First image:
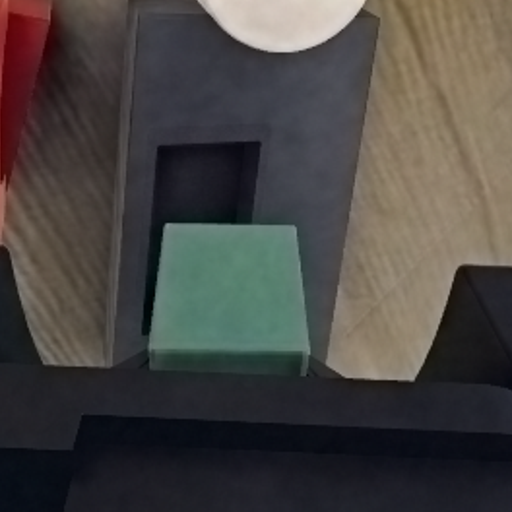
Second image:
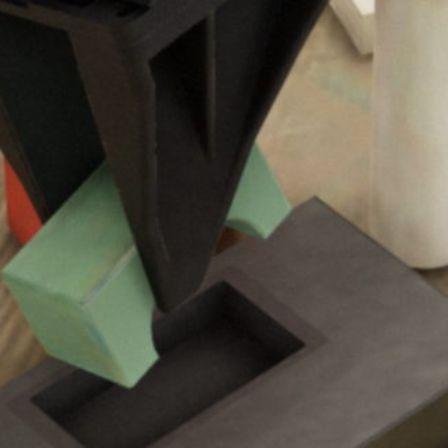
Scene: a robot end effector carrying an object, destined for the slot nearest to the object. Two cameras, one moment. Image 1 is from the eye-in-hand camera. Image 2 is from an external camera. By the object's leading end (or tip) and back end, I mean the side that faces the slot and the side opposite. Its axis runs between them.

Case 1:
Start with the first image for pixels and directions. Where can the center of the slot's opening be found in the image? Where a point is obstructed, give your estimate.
(200, 239)
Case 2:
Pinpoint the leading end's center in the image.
(227, 307)
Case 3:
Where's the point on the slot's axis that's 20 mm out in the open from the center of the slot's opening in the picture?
(218, 287)
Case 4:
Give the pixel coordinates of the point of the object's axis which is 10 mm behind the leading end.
(227, 349)
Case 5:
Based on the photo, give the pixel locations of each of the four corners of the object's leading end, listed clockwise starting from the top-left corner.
(164, 220), (296, 222), (280, 380), (170, 378)
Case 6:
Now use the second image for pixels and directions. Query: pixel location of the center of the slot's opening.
(168, 372)
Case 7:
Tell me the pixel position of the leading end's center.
(170, 282)
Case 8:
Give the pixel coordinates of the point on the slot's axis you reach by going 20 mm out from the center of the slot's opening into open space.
(166, 312)
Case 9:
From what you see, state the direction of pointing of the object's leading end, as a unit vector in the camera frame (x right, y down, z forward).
[0.36, 0.68, 0.64]
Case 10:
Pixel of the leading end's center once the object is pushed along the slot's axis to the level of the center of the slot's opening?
(172, 368)
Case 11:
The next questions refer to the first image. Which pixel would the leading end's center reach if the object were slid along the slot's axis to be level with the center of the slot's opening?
(200, 234)
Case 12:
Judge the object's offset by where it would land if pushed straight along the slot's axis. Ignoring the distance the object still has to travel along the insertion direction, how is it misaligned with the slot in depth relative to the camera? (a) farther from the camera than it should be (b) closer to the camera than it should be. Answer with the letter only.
b
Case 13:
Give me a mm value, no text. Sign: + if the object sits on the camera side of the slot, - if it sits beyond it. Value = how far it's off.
1.5
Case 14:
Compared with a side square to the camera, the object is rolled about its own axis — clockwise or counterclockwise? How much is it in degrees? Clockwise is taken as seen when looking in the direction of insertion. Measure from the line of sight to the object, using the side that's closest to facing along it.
clockwise, 1°
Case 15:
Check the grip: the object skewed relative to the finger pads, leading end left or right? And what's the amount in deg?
left, 2°
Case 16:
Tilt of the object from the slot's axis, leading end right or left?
right
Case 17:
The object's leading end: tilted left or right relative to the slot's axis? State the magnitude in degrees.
right, 19°
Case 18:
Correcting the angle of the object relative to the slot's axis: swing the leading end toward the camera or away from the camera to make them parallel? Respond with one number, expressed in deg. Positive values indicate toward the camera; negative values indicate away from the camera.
-9
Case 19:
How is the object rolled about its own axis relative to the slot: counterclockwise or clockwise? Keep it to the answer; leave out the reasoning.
counterclockwise
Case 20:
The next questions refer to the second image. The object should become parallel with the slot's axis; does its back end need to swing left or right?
right
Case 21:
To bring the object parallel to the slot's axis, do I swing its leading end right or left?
left
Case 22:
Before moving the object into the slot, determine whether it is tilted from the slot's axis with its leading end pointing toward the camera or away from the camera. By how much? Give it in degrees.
toward, 2°
